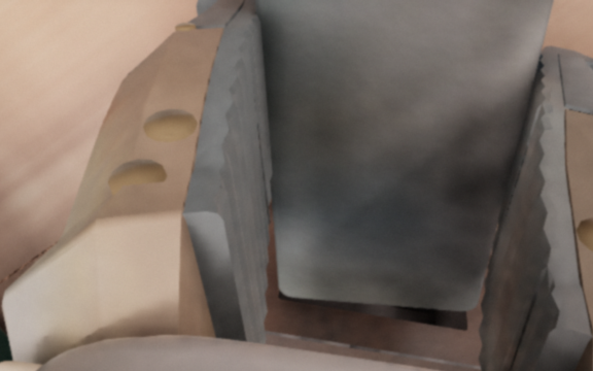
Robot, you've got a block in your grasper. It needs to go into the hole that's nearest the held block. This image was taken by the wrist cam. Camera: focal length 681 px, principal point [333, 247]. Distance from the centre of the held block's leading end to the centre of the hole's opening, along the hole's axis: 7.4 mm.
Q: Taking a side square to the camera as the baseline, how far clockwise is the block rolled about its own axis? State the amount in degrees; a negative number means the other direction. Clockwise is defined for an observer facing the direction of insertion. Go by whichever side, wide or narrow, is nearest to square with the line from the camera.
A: -1
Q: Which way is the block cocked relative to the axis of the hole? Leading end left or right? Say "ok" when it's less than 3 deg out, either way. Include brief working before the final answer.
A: Leading end at [379, 261]
50 mm back along its center line: [392, 115]
If it were straight, that would be at [424, 107]
The difference has a component of 28.2 px left
At about 4.26 px/mm, that's 28.2 / 4.26 = 6.6 mm
Its back end leans asin(6.6 / 50) = 8° that way, so its leading end points right
Answer: Right
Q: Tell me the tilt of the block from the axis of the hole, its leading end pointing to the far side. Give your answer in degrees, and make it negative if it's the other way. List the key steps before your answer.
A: If it were straight, the block would be seen about 50° from end-on
It's seen about 43° from end-on
Its back end leans 50 - 43 = 7° to the near side, so its leading end points to the far side
Answer: +7
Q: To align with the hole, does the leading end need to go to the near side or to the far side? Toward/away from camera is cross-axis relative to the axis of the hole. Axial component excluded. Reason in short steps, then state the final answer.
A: Leading end at [379, 261], hole at [374, 273]
Gap along the axis ≈ 7.4 mm
Pushed straight in, it lands at [374, 280]
Its miss has a component of 6.9 px to the near side
Scale that way ≈ 2.25 px/mm
Offset = 6.9 / 2.25 = 3.1 mm
Answer: Far side
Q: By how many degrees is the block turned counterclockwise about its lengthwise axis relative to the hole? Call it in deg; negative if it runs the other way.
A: -1
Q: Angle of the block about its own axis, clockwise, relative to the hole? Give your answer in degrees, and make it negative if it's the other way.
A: +1
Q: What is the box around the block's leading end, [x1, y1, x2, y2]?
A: [281, 215, 472, 315]
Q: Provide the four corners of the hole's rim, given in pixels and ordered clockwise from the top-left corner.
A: [290, 222], [459, 252], [468, 331], [276, 298]
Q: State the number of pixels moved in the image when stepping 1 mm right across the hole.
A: 3.4
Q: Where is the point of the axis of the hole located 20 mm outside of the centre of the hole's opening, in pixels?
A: [389, 221]
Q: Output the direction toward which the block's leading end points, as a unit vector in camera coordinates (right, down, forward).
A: [-0.01, 0.70, 0.72]
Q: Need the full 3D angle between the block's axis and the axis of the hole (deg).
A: 11
